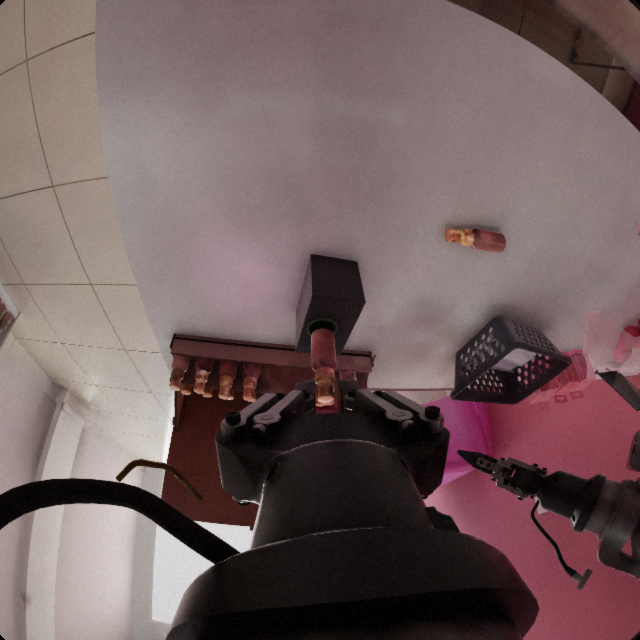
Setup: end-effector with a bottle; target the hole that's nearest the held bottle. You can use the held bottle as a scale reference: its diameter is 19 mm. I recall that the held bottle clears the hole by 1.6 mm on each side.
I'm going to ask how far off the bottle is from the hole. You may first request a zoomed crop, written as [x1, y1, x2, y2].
[250, 300, 370, 420]
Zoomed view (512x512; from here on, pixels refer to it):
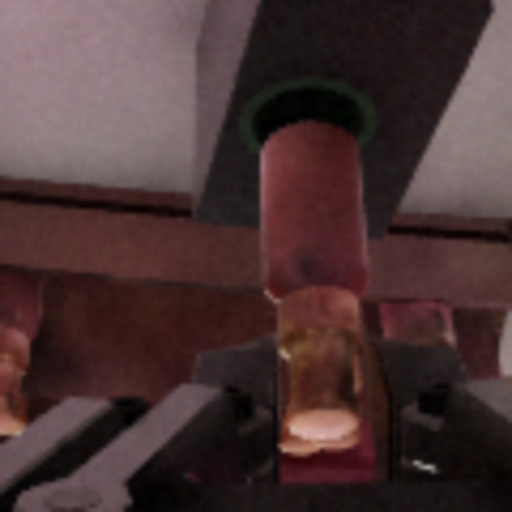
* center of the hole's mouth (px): (308, 124)
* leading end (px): (309, 147)
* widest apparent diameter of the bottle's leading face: 97 px
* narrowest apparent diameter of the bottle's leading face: 56 px
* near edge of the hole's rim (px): (305, 87)
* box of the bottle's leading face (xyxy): [261, 117, 357, 174]
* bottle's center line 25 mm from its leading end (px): (316, 259)
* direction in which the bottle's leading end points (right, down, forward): [-0.04, -0.78, 0.62]
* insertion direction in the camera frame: [-0.04, -0.75, 0.66]
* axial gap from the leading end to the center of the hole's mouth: 7.3 mm
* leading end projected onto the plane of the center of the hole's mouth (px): (307, 118)
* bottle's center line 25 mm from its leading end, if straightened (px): (315, 255)
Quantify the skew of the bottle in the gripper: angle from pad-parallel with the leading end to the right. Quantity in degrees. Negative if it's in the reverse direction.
-1
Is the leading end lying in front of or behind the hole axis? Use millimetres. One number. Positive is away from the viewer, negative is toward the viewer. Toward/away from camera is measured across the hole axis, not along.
-2.0
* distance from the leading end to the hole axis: 2.0 mm
